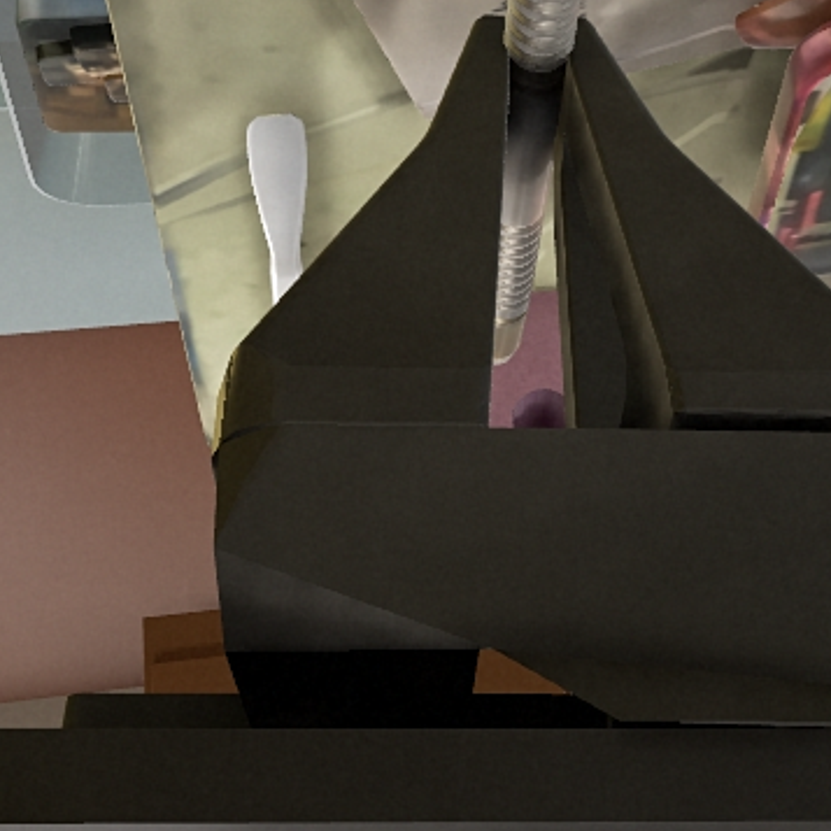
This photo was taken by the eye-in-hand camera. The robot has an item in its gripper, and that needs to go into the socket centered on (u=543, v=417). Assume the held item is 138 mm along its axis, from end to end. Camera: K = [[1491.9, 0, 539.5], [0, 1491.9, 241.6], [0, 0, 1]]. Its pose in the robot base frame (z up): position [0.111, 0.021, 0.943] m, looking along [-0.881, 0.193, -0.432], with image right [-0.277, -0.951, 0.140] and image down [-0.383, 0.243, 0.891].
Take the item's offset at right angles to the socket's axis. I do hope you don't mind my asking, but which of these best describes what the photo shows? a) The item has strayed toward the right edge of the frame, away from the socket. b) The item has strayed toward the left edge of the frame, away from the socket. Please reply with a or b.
b
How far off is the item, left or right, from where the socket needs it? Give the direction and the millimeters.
10 mm left
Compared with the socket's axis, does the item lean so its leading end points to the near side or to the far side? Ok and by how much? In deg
0°
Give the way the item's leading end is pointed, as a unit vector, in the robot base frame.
[-0.93, 0.36, -0.01]
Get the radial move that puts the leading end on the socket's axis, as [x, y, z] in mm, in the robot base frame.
[-3.9, -10.6, -1.9]
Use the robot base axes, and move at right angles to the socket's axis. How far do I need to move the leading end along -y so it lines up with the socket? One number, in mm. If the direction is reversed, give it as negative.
11
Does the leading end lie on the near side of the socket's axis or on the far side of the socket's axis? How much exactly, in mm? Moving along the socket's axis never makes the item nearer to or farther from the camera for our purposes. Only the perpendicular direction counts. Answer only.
5 mm to the near side
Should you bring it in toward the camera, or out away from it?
Out away from it
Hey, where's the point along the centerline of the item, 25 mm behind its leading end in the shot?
(504, 287)
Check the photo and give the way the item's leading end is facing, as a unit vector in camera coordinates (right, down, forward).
[-0.08, 0.44, 0.90]
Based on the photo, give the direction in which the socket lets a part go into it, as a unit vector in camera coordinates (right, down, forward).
[-0.07, 0.44, 0.89]
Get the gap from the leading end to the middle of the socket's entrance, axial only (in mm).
42
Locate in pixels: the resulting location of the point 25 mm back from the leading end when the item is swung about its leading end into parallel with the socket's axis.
(503, 286)
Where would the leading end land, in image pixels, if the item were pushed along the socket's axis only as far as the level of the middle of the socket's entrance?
(486, 433)
